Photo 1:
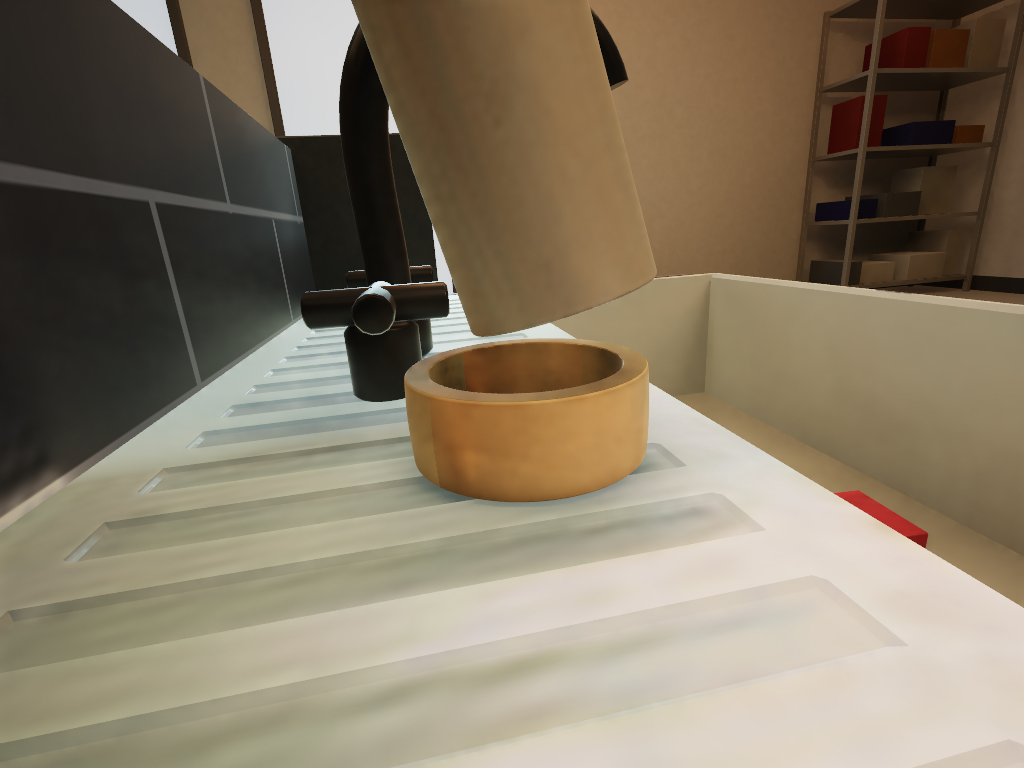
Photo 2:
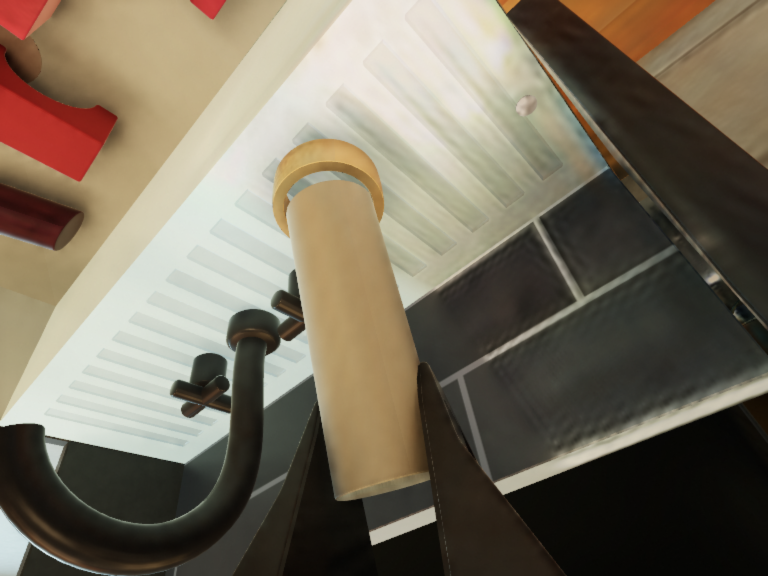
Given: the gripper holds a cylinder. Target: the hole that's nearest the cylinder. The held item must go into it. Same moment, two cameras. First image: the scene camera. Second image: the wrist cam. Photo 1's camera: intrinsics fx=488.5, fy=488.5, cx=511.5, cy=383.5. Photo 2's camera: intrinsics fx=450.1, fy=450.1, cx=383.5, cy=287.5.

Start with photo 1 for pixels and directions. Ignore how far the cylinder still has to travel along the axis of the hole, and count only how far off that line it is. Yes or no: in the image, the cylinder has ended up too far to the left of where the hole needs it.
No
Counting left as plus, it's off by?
-6.4 mm
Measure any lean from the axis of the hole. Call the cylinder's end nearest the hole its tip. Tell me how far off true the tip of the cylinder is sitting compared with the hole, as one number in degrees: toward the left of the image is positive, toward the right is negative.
-15°
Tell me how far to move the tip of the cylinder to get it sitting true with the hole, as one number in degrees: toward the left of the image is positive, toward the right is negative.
15°
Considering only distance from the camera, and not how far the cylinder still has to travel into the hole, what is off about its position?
It is too close to the camera
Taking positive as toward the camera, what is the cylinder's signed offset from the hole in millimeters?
+4.2 mm
